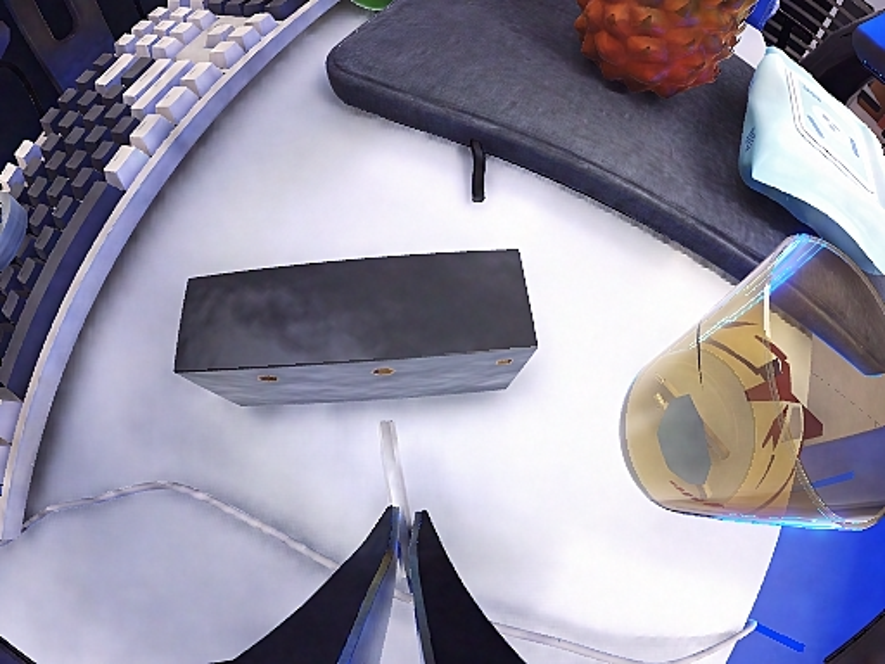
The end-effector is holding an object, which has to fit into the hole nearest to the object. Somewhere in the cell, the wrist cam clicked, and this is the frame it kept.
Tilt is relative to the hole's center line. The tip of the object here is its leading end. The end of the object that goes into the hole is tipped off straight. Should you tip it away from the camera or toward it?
toward

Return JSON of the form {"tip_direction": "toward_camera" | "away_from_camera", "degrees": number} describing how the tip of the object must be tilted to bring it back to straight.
{"tip_direction": "toward_camera", "degrees": 10}

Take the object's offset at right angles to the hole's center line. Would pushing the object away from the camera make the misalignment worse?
Yes

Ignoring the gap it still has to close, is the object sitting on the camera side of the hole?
No

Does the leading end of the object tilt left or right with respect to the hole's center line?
Left

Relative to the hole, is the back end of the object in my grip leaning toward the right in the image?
Yes

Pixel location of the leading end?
[385, 423]

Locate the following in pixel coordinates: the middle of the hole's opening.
[383, 371]

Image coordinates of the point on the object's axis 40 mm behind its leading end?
[408, 558]

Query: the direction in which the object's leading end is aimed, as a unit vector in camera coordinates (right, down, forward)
[-0.19, -0.85, 0.50]

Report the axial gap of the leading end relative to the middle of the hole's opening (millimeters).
14.1 mm

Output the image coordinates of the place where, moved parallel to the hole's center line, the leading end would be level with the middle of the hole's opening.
[383, 377]
